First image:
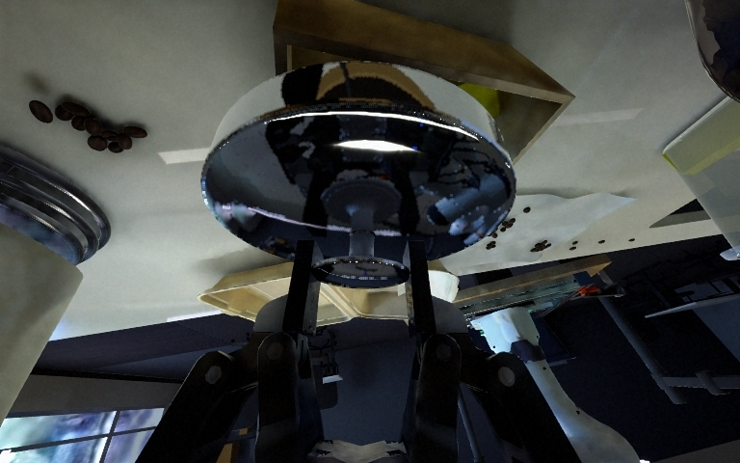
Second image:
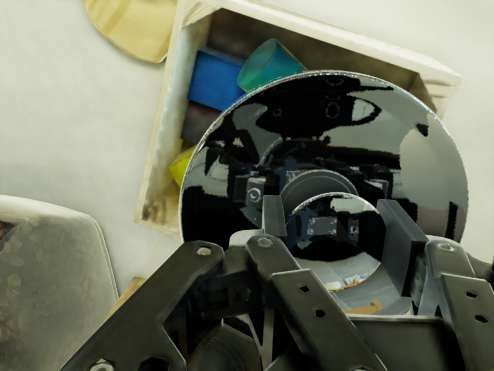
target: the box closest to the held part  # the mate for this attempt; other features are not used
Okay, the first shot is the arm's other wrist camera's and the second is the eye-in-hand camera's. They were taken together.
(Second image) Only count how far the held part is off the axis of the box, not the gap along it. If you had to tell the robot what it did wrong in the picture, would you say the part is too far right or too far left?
I'd say it's too far right.
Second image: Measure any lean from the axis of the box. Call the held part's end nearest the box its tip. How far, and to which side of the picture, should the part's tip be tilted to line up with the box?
9° to the right
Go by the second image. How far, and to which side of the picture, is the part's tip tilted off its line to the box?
9° to the left
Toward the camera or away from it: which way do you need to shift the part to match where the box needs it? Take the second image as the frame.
Toward
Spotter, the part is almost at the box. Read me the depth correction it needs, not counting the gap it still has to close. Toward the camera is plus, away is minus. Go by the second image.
+13.4 mm
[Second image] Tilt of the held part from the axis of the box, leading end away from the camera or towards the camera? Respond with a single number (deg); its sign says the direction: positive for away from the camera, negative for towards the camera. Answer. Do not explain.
+9
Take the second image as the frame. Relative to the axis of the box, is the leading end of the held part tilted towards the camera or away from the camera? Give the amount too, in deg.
9° away
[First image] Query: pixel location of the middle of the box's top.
[398, 190]
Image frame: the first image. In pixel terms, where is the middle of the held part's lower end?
[362, 199]
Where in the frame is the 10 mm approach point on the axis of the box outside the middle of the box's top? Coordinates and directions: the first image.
[402, 202]
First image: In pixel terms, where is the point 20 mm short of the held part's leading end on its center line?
[361, 235]
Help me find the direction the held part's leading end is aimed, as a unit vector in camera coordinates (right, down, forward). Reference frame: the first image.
[0.00, -0.90, 0.44]
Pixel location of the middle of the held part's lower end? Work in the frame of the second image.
[316, 208]
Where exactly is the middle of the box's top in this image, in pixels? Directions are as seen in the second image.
[273, 161]
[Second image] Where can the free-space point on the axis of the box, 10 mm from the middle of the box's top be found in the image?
[271, 168]
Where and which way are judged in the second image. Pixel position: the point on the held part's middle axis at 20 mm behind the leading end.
[324, 224]
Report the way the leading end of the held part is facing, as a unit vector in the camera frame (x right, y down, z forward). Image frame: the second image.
[0.01, -0.30, 0.95]
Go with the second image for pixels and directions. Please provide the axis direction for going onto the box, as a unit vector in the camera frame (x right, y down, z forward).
[0.18, -0.42, 0.89]
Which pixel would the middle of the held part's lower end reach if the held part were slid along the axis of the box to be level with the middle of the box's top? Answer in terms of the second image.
[317, 192]
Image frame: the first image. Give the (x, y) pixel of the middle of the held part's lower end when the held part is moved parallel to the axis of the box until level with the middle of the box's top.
[357, 176]
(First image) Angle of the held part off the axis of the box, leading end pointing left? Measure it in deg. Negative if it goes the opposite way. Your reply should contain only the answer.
-11
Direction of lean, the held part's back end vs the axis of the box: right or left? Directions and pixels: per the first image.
Left
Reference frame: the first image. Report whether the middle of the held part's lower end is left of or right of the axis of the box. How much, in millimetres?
20.1 mm left
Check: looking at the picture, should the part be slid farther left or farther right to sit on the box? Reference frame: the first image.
Farther right
